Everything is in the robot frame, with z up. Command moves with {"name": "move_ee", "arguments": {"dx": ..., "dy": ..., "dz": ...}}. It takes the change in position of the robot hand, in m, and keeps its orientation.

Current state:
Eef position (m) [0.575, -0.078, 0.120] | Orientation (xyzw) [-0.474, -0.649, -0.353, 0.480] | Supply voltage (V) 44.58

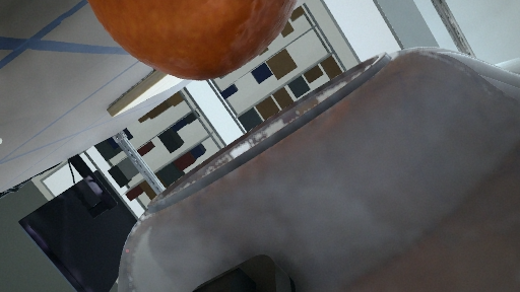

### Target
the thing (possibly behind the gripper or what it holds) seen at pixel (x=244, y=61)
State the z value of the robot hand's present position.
0.120
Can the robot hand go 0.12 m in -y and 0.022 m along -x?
{"name": "move_ee", "arguments": {"dx": -0.022, "dy": -0.120, "dz": 0.000}}
